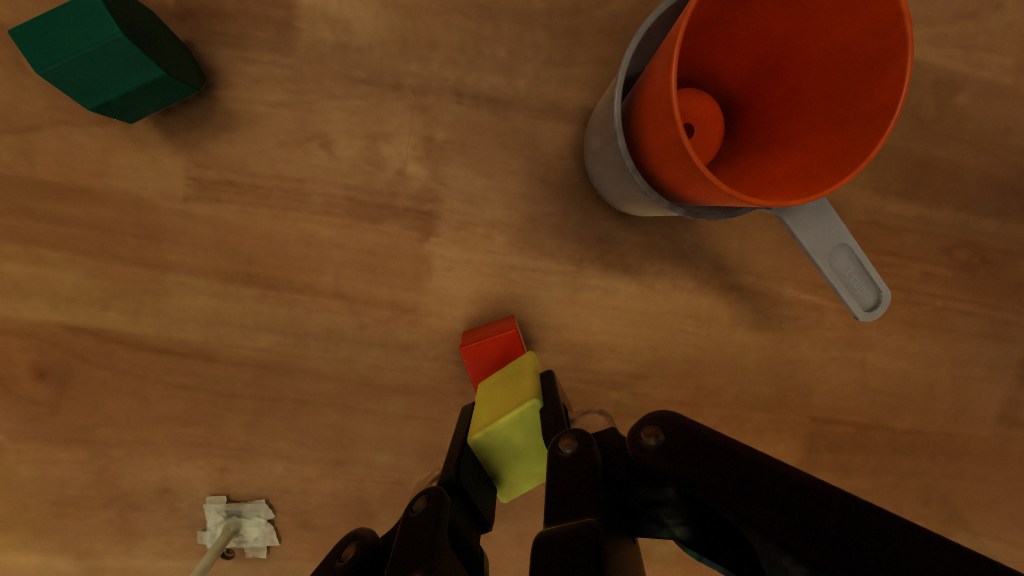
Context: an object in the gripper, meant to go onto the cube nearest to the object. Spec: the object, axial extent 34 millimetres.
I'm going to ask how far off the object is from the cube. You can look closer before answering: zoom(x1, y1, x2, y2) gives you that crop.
zoom(380, 260, 590, 470)
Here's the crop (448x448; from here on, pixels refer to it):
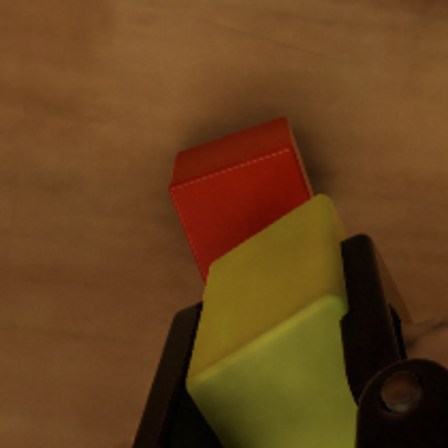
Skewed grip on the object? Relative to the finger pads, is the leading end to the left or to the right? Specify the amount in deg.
left, 0.4°
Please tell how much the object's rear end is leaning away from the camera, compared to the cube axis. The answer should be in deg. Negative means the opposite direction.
4.2
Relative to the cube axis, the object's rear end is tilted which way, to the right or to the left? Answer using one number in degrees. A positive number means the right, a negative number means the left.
-5.6
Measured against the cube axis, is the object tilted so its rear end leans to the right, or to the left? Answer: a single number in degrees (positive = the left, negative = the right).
5.6
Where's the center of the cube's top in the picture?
(250, 225)
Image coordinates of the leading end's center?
(296, 283)
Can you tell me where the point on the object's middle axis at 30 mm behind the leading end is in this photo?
(297, 394)
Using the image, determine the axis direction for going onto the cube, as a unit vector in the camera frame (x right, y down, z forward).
[-0.07, -0.16, 0.98]
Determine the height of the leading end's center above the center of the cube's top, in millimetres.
30.8 mm
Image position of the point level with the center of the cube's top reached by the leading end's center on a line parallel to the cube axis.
(284, 221)
